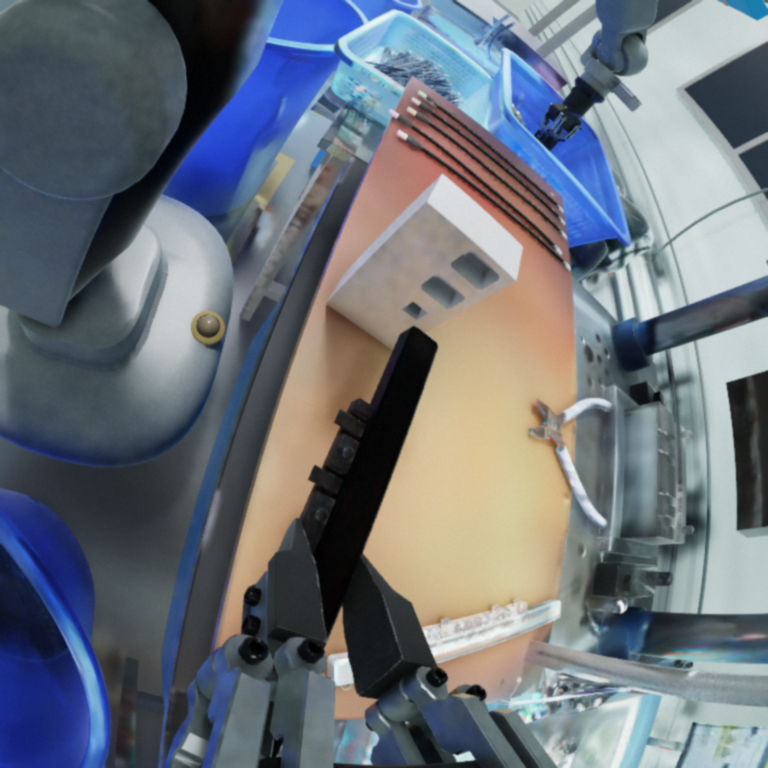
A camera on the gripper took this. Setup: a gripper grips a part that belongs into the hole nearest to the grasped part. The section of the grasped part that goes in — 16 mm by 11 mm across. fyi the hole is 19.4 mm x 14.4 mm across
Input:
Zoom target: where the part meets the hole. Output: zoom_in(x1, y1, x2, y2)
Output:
zoom_in(320, 240, 560, 480)
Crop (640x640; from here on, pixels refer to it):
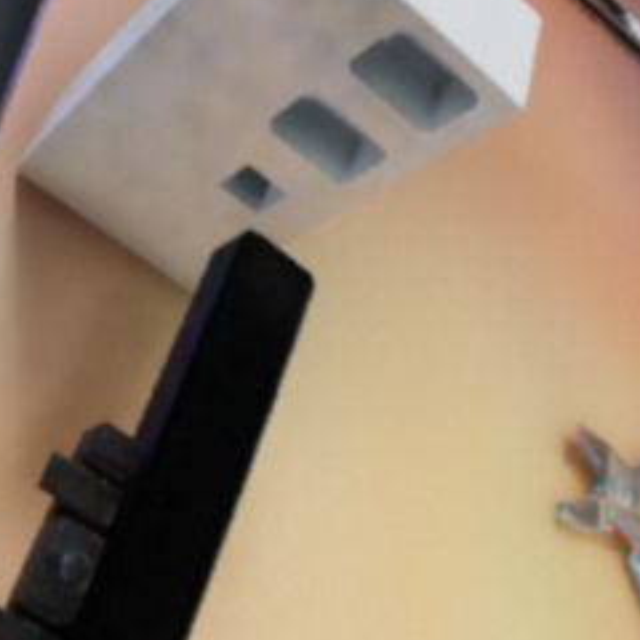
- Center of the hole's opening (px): [326, 140]
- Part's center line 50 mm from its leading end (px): [165, 521]
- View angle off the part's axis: 53.0°
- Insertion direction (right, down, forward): [0.35, -0.82, 0.46]
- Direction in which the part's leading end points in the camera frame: [0.34, -0.81, 0.48]
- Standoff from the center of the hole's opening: 2.70 cm
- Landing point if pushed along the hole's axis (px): [311, 148]
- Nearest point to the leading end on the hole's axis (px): [283, 252]
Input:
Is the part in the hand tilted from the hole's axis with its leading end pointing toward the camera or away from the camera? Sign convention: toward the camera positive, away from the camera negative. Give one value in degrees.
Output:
-1.3
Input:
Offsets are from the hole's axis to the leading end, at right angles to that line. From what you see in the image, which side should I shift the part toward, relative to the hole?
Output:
The right
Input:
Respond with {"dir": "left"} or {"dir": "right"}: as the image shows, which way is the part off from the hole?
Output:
{"dir": "left"}
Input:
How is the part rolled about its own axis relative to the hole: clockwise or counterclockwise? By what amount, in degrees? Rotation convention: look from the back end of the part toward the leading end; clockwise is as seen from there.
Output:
Clockwise, 1.2°
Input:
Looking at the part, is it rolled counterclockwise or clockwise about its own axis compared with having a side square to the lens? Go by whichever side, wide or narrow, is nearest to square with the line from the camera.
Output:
Clockwise
